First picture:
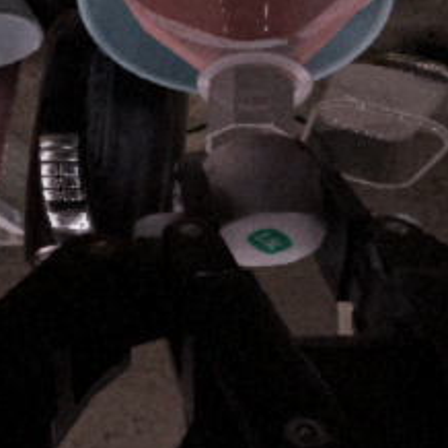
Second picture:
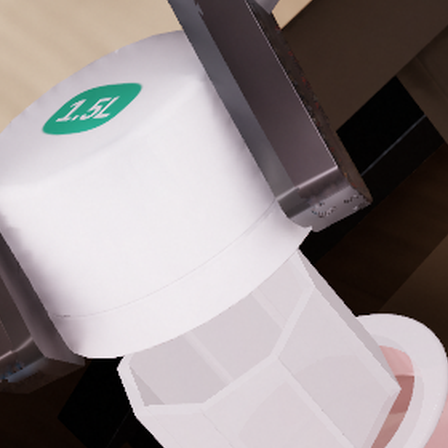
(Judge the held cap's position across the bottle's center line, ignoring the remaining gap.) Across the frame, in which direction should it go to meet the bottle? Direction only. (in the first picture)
left

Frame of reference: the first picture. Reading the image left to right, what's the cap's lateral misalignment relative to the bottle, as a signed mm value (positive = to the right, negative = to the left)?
+2 mm

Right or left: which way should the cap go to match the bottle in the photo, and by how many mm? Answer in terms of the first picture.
Left, 2 mm

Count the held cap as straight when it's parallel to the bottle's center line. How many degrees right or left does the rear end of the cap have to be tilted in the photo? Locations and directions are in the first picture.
7.4° left.

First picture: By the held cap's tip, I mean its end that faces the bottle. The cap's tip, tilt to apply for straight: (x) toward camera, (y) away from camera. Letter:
x
